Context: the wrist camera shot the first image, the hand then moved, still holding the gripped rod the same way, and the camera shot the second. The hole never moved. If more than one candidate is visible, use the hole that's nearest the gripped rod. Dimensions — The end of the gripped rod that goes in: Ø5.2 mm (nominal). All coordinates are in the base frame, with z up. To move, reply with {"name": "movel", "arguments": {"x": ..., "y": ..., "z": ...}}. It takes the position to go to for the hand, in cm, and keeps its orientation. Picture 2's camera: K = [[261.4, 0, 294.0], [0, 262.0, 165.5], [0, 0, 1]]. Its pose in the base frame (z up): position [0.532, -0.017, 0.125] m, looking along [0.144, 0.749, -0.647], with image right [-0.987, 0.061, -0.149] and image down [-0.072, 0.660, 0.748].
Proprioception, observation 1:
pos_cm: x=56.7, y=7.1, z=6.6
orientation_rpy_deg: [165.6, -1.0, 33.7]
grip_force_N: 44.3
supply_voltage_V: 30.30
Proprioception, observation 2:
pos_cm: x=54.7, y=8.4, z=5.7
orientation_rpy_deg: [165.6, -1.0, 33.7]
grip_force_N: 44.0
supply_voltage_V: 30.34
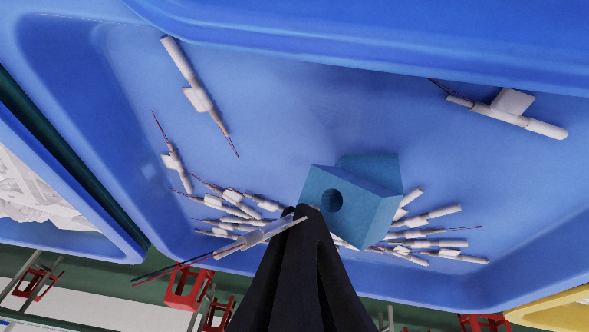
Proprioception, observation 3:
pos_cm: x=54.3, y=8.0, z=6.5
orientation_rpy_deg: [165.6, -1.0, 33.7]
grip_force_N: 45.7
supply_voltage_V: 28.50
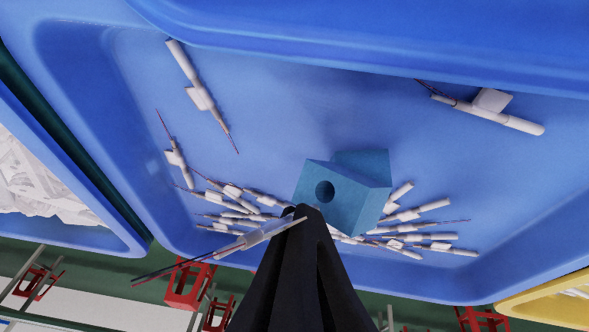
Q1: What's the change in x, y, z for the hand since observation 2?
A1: x=-0.4, y=-0.4, z=0.8
